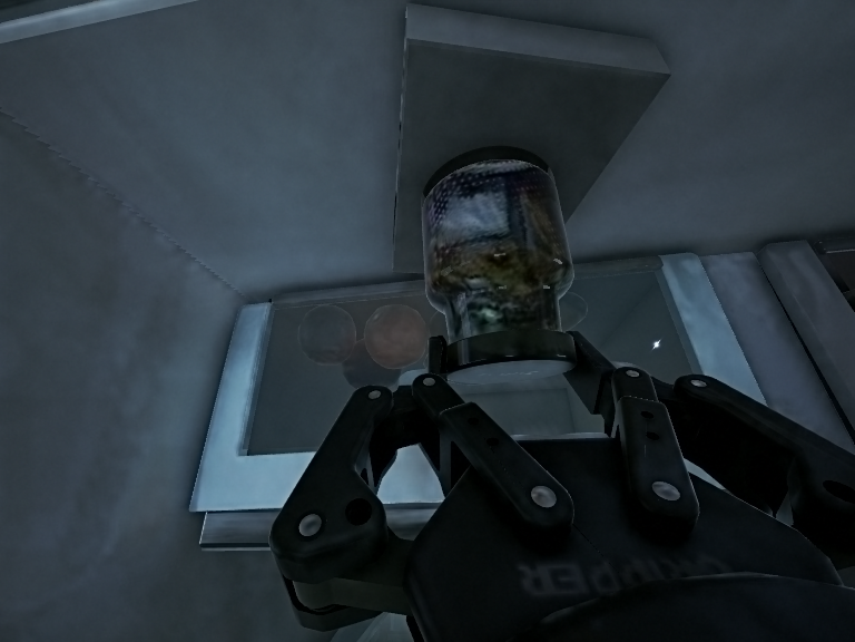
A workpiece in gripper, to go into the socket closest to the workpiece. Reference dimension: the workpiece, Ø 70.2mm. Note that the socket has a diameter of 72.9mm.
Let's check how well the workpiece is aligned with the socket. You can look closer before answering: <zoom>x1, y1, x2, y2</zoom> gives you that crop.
<zoom>240, 0, 700, 460</zoom>
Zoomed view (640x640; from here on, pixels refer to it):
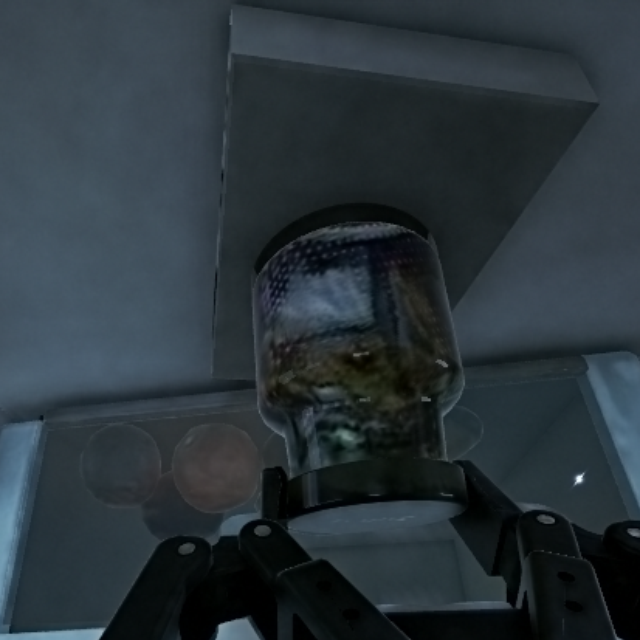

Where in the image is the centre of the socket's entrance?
(342,283)

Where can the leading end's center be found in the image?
(342,285)

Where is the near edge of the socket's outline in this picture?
(332,205)

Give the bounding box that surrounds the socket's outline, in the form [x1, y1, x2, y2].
[251, 203, 438, 341]

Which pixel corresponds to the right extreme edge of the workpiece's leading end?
(434,267)

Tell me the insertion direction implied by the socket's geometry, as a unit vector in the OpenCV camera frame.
[-0.02, -0.90, 0.43]

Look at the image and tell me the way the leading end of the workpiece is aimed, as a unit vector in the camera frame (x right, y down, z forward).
[-0.05, -0.95, 0.32]

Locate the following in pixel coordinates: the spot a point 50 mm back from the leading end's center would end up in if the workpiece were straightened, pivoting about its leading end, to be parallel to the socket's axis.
(357,397)

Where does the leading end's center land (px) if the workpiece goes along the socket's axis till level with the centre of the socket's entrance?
(341,274)

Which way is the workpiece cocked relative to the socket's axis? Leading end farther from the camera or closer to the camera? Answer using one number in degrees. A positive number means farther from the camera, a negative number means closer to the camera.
-7

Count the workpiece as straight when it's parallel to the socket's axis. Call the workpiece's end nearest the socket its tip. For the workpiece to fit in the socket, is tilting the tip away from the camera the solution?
Yes

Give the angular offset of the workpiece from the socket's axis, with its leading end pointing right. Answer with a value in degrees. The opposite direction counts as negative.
0

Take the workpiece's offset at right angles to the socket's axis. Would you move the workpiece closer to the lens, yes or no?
No

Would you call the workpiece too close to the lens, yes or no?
Yes

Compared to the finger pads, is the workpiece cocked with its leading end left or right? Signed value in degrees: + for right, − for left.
0

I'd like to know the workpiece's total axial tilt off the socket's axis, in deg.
7°
